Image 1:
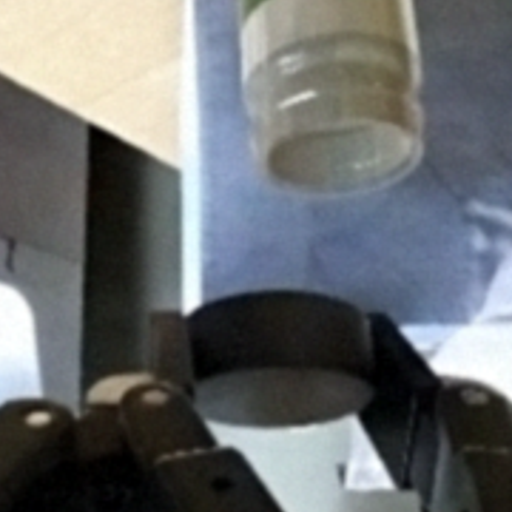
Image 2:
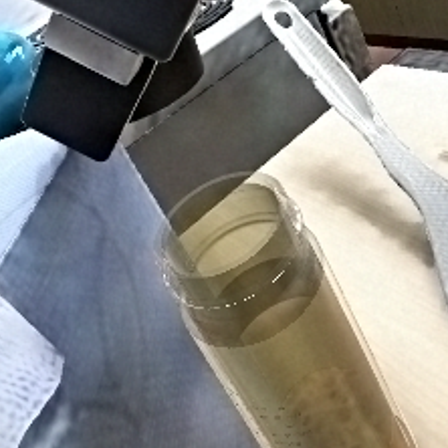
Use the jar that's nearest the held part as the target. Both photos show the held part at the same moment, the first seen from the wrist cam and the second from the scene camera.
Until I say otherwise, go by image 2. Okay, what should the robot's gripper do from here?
Swing the held part's tail end 8.0 degrees left and 2.7 degrees farther from the camera, pivoting on its leading end. Move the held part 3.7 mm right and 18.4 mm closer to the camera. Then slide it straight on.
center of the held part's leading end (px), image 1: [271, 331]
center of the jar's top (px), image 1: [337, 163]
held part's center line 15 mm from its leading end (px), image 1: [275, 397]
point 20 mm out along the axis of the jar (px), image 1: [345, 247]
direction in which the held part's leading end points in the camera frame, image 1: [0.01, -0.87, 0.49]
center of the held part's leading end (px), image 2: [128, 89]
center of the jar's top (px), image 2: [218, 219]
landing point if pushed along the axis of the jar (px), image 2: [187, 192]
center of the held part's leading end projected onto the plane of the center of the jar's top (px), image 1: [263, 186]
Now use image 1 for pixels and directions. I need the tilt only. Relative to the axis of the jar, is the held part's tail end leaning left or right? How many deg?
right, 0.6 degrees
